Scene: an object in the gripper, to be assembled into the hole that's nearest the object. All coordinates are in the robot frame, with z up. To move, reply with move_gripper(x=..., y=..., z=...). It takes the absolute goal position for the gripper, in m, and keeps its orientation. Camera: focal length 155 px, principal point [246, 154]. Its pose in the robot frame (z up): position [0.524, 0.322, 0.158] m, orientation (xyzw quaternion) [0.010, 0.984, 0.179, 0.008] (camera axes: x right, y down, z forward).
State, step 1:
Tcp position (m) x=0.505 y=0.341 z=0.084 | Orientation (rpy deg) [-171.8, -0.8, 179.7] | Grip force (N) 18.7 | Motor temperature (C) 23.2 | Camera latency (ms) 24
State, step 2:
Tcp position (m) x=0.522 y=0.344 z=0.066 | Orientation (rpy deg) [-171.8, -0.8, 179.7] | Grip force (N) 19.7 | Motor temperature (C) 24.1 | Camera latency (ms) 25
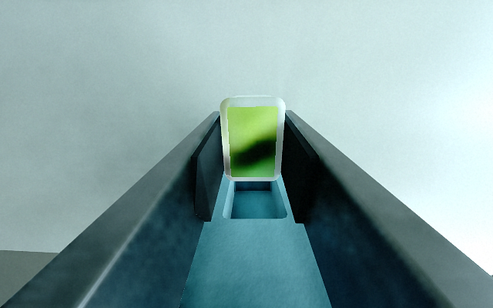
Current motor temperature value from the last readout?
24.1 C
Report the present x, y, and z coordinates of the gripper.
x=0.522 y=0.344 z=0.066
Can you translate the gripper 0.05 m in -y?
move_gripper(x=0.522, y=0.294, z=0.066)
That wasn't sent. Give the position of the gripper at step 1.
x=0.505 y=0.341 z=0.084
